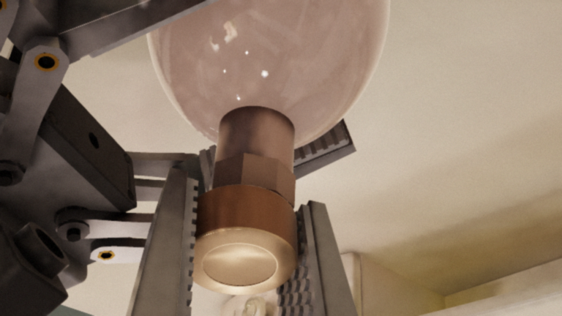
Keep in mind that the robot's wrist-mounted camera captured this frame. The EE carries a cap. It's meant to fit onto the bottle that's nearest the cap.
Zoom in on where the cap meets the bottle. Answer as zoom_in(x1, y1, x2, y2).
zoom_in(140, 140, 310, 310)
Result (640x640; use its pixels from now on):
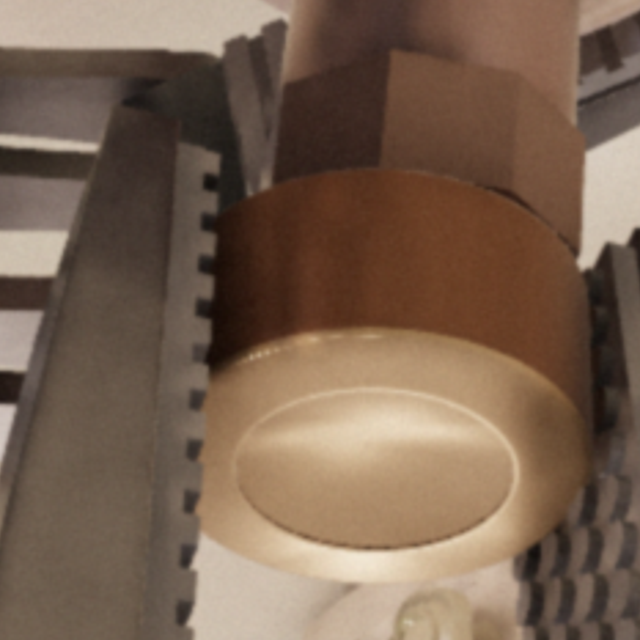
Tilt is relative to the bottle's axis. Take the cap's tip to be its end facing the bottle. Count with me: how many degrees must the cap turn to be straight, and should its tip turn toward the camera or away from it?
8.5 degrees, toward the camera.
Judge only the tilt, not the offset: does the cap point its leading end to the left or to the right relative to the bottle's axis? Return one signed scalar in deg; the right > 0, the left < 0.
-2.7
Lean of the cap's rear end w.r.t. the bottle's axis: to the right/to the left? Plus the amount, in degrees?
right, 2.7°
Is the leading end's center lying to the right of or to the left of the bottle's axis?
left
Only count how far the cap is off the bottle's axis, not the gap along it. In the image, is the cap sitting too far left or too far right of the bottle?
Left
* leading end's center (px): [380, 300]
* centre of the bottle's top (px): [412, 260]
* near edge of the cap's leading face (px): [391, 162]
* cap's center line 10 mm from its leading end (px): [376, 416]
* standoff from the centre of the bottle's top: 3.4 mm
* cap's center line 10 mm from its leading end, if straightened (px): [368, 427]
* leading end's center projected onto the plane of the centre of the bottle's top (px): [384, 258]
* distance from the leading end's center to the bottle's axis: 1.9 mm
